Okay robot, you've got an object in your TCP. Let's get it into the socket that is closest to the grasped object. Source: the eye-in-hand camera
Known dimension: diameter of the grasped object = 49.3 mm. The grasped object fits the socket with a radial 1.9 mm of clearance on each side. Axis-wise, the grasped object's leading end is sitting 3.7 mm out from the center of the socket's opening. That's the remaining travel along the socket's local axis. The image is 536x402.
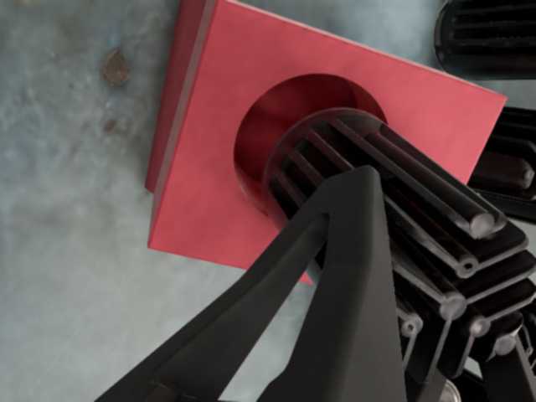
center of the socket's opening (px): (313, 154)
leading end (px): (333, 180)
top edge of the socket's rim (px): (316, 73)
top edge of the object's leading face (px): (337, 106)
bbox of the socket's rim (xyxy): [233, 73, 390, 226]
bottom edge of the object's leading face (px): (329, 245)
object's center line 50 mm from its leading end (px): (400, 251)
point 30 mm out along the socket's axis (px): (336, 187)
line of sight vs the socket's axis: 22°
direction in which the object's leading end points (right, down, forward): [-0.23, -0.39, 0.89]
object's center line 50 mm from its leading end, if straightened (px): (383, 250)
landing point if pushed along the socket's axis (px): (330, 176)
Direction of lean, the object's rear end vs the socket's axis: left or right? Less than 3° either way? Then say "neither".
right
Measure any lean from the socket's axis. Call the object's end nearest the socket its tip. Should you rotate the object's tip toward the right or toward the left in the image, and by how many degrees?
Toward the right, 5°
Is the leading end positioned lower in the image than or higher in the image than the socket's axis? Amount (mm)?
lower, 8 mm
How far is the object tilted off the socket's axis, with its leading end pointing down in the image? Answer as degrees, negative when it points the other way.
-1
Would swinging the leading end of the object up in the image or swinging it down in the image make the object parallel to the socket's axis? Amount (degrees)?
down, 1°
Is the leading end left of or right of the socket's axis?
right
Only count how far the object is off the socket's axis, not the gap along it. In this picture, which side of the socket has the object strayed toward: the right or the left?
It has strayed toward the right.
